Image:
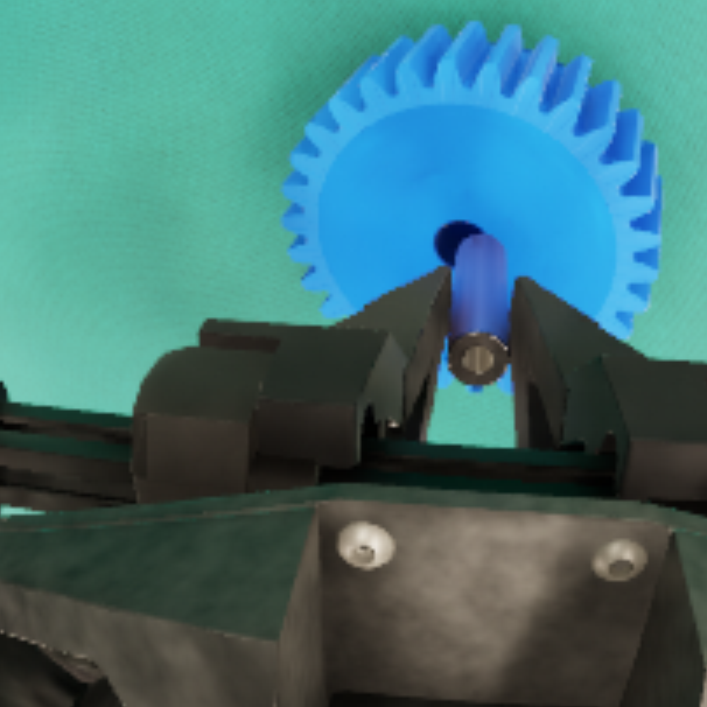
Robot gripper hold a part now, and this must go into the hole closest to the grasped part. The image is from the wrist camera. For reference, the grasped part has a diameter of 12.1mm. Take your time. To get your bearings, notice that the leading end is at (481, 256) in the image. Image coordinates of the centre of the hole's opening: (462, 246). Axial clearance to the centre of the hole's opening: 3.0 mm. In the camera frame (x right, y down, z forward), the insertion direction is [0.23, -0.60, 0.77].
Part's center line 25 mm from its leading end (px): (480, 298)
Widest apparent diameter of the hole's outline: 56 px
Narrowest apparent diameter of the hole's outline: 46 px
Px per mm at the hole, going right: 4.0
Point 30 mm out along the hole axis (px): (433, 317)
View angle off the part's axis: 21 degrees
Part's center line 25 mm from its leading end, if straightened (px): (458, 315)
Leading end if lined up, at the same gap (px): (459, 253)
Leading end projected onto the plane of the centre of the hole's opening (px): (483, 249)
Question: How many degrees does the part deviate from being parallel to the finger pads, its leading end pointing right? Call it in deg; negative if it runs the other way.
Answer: 0
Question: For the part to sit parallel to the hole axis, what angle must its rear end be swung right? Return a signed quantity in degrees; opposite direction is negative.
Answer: -7
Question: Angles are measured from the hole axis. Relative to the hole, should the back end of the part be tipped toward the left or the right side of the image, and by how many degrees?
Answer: Toward the left side, 7 degrees
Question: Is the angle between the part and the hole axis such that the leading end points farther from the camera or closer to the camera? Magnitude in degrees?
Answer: 14 degrees farther
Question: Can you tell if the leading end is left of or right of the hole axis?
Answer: Right
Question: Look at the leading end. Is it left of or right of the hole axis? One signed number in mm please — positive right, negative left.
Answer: 5.2
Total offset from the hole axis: 5.4 mm
